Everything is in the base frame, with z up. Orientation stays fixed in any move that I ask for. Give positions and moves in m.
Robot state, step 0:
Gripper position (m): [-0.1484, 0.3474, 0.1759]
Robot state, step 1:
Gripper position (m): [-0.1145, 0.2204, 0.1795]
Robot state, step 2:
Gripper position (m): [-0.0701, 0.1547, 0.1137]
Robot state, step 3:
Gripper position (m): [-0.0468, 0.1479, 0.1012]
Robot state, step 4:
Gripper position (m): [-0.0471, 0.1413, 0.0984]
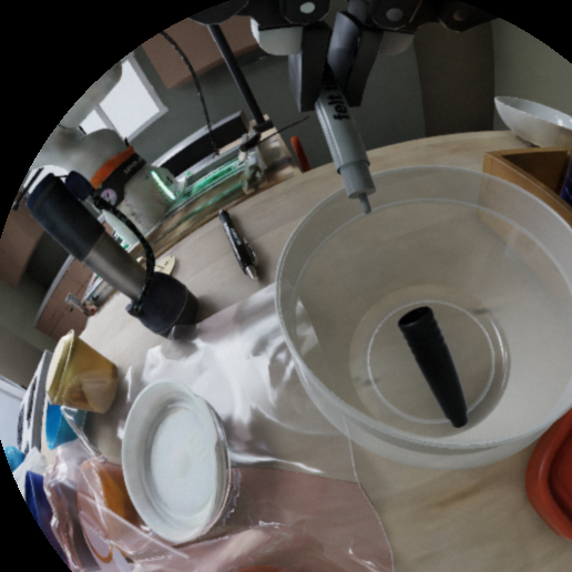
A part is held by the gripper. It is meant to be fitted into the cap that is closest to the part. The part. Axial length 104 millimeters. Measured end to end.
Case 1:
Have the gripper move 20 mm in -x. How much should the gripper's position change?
[-0.0200, 0.0000, 0.0000]
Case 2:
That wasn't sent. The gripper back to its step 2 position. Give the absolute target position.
[-0.0701, 0.1547, 0.1137]
